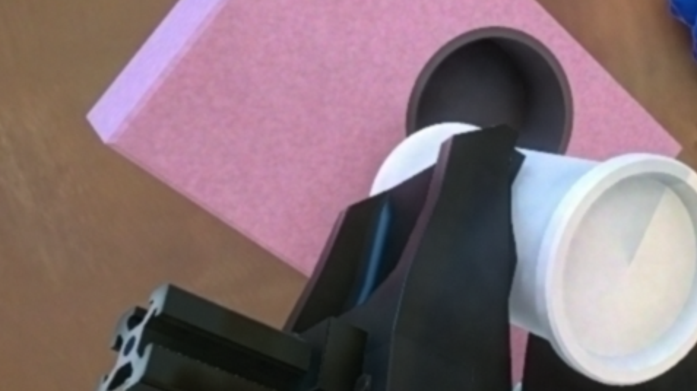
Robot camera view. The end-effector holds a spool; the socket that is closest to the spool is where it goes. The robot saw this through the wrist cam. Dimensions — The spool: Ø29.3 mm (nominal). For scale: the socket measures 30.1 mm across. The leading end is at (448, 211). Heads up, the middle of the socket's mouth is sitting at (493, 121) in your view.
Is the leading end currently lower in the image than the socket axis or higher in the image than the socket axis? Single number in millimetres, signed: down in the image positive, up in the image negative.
+17.4
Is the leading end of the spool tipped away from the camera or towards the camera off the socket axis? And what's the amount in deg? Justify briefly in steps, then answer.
If it were straight, the spool would be seen about 28° from end-on
It's seen about 31° from end-on
Its rear end leans 31 - 28 = 3° away from the camera, so its leading end points towards the camera
Answer: Towards, 3°
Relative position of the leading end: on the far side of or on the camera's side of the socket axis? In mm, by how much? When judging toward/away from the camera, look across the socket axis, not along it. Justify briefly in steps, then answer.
Leading end at (448, 211), socket at (493, 121)
Gap along the axis ≈ 12.9 mm
Pushed straight in, it lands at (417, 195)
Its miss has a component of 40.3 px towards the camera
Scale that way ≈ 5.04 px/mm
Offset = 40.3 / 5.04 = 8.0 mm
Answer: Camera's side, 8.0 mm
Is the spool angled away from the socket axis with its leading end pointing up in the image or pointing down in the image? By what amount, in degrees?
Down, 6°
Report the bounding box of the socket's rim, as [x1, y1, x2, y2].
[415, 36, 565, 202]
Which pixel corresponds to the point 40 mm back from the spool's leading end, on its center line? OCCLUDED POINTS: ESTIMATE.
(597, 257)
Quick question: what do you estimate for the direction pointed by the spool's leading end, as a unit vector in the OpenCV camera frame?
[-0.57, -0.14, 0.81]
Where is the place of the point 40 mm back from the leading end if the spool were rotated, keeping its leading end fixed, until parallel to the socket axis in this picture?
(575, 281)
